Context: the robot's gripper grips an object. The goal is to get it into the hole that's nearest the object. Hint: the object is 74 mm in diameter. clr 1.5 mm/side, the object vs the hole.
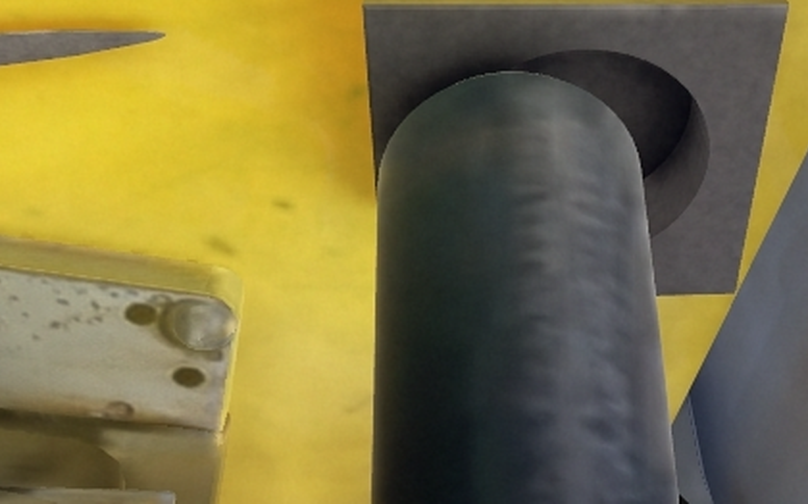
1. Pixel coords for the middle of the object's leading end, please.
[510, 179]
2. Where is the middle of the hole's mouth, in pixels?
[579, 162]
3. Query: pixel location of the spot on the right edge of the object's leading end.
[633, 165]
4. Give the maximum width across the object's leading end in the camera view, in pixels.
246 px
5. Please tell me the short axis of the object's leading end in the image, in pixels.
206 px
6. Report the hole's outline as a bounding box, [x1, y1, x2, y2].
[445, 49, 709, 260]
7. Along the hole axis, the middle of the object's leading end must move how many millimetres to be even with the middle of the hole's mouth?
4.9 mm
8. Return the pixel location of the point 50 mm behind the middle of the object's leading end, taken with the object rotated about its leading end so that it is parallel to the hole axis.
[517, 311]
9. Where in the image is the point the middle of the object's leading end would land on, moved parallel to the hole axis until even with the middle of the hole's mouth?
[510, 168]
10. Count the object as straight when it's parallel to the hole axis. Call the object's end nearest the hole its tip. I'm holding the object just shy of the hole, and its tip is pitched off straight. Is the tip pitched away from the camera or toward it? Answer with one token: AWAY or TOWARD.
AWAY
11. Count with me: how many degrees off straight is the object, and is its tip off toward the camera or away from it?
5.3 degrees, away from the camera.
